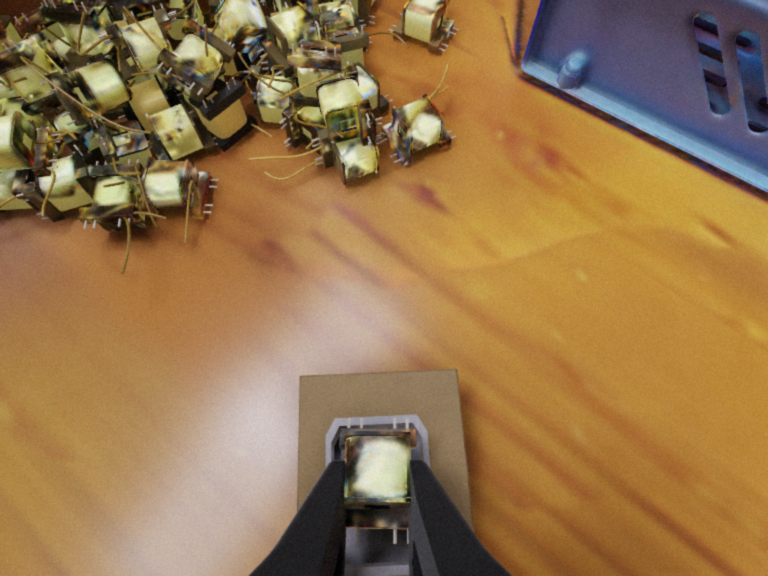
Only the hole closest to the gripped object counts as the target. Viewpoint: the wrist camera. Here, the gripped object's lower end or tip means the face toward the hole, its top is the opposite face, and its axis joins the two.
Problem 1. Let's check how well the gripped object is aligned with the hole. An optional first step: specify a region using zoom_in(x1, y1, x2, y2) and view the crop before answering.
zoom_in(230, 326, 480, 576)
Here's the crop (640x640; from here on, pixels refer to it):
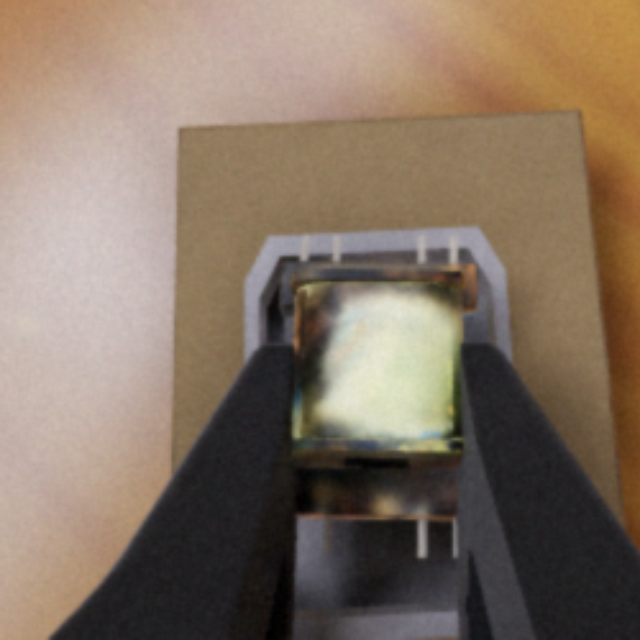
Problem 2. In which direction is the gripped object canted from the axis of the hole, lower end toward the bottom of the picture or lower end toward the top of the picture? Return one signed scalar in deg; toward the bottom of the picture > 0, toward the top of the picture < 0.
7
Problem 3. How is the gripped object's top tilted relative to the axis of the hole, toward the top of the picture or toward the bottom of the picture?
up
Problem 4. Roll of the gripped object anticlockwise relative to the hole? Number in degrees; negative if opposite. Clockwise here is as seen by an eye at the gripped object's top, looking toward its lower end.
-3
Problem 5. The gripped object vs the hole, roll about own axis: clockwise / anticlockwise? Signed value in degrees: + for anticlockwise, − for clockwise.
-3
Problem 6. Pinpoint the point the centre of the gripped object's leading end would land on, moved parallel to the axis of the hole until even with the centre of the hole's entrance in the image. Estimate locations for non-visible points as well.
[378, 396]
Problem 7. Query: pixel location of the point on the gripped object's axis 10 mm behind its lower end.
[377, 367]
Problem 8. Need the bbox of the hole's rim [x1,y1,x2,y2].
[259, 246, 515, 621]
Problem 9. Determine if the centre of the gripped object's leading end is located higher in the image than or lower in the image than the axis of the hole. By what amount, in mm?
higher, 2.4 mm
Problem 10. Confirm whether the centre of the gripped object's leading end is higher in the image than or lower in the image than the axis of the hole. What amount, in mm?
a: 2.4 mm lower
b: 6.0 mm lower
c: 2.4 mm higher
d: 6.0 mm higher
c
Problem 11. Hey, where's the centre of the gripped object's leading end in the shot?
[377, 390]
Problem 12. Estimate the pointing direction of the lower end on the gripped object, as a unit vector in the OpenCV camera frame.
[-0.01, 0.51, 0.86]
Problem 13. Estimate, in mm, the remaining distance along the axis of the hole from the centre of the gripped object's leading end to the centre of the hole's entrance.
Can't tell exactly when looking along the axis: probably 5 to 19 mm. A side view would help.
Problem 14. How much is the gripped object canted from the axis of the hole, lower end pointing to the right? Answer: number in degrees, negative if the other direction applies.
0
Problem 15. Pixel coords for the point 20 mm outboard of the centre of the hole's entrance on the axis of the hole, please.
[380, 415]
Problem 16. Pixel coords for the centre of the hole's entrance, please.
[381, 423]
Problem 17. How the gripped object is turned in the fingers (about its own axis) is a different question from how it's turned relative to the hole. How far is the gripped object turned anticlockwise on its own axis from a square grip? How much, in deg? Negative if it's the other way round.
-1
